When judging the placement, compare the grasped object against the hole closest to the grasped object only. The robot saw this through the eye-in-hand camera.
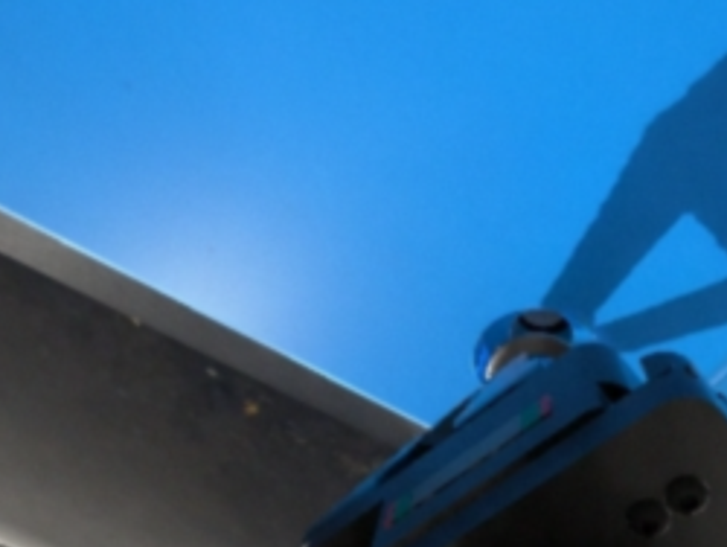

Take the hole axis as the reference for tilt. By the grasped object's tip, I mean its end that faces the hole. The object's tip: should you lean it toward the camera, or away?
toward
